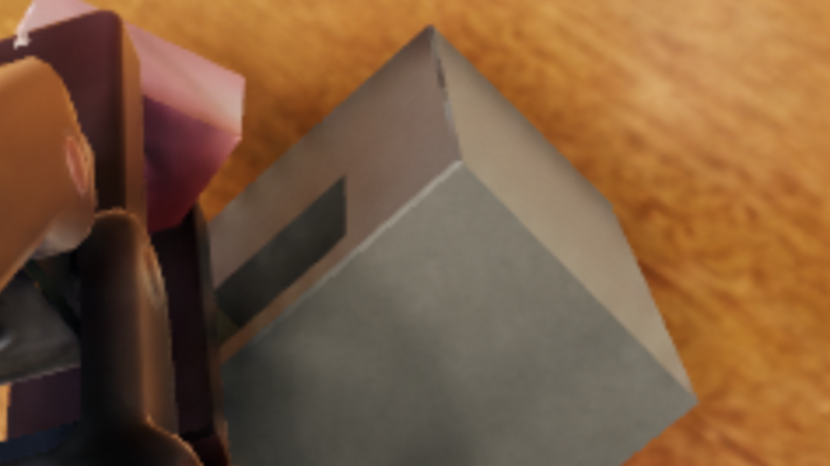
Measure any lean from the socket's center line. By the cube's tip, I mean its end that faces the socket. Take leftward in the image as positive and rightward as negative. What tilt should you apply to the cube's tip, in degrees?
13°
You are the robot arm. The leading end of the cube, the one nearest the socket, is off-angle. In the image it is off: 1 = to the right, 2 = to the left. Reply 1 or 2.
1
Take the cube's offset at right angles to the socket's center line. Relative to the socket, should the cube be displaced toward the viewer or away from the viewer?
Away from the viewer
